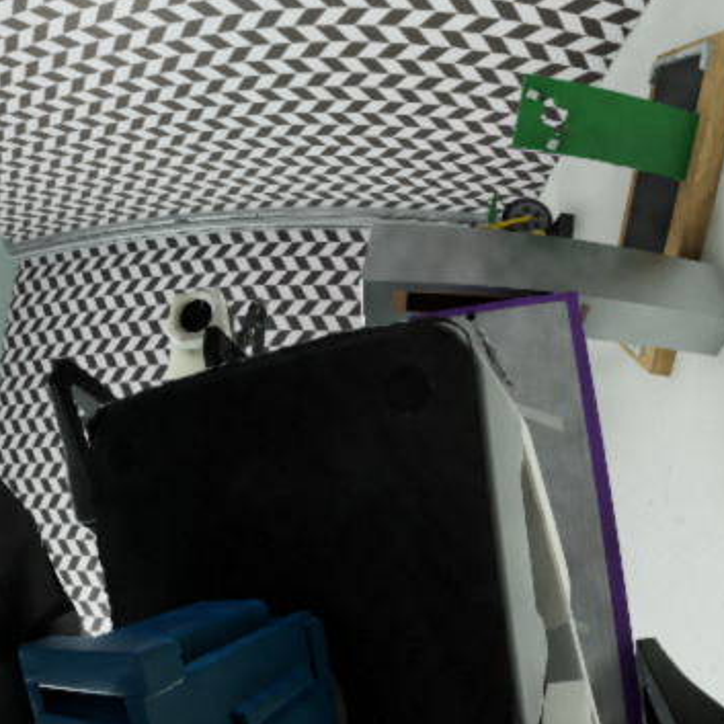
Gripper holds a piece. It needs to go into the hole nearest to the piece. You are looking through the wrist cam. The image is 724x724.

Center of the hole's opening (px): (492, 306)
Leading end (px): (492, 309)
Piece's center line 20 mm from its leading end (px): (494, 346)
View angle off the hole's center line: 42 deg
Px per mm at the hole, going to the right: 2.4
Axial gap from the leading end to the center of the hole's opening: 4.2 mm
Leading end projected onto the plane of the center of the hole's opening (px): (492, 302)
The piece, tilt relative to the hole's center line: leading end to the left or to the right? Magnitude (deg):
1 deg left
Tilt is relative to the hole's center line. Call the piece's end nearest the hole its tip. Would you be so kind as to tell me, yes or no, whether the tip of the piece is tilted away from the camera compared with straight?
No
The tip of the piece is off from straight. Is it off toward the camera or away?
toward
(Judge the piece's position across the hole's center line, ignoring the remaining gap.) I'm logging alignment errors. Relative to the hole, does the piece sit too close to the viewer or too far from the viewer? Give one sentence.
It sits too close to the viewer.
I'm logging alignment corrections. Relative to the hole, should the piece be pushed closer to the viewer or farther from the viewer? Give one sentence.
It should be pushed farther from the viewer.
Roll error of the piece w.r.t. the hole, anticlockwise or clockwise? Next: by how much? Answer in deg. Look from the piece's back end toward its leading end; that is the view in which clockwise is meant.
18 deg anticlockwise
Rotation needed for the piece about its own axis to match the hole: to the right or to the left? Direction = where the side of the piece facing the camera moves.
Right
